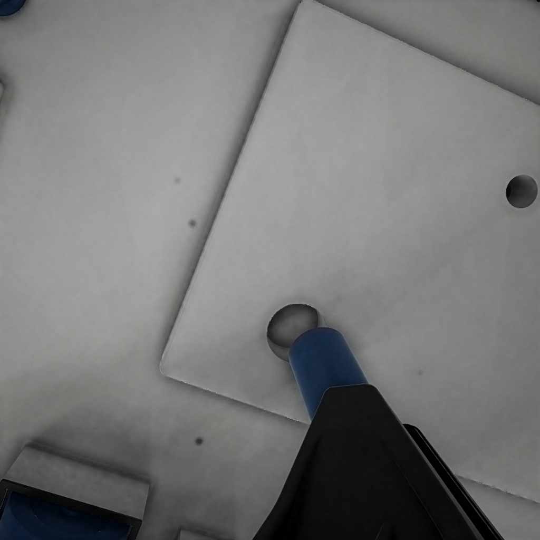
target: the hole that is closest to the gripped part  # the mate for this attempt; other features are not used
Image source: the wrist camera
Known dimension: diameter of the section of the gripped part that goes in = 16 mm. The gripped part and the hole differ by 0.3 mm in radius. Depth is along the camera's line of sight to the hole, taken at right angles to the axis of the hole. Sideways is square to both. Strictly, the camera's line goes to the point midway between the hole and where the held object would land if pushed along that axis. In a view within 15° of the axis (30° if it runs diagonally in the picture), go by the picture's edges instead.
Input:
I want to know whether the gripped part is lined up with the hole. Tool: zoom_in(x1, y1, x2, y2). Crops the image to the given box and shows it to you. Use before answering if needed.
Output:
zoom_in(210, 270, 390, 450)
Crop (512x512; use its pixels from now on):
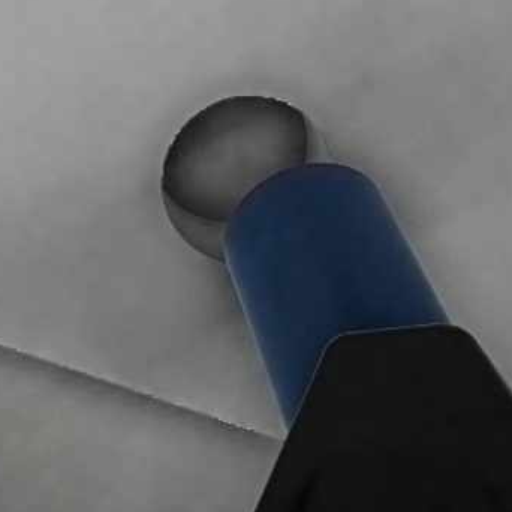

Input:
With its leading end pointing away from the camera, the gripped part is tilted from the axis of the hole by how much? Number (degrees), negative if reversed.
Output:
-20

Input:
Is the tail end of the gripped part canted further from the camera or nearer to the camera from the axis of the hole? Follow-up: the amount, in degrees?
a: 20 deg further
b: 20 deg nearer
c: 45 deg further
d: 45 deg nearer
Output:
a

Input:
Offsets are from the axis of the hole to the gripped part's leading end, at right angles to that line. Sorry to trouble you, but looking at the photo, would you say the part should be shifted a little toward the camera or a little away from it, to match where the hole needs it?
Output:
toward

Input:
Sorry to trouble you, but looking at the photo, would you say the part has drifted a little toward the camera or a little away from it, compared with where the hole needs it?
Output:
away
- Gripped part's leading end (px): (305, 230)
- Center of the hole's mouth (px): (248, 181)
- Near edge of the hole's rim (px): (206, 107)
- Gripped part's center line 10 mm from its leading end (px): (335, 299)
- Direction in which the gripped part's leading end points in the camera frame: [-0.19, -0.48, 0.86]
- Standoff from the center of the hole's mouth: 7 mm
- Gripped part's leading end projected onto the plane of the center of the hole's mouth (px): (292, 208)
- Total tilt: 20 deg
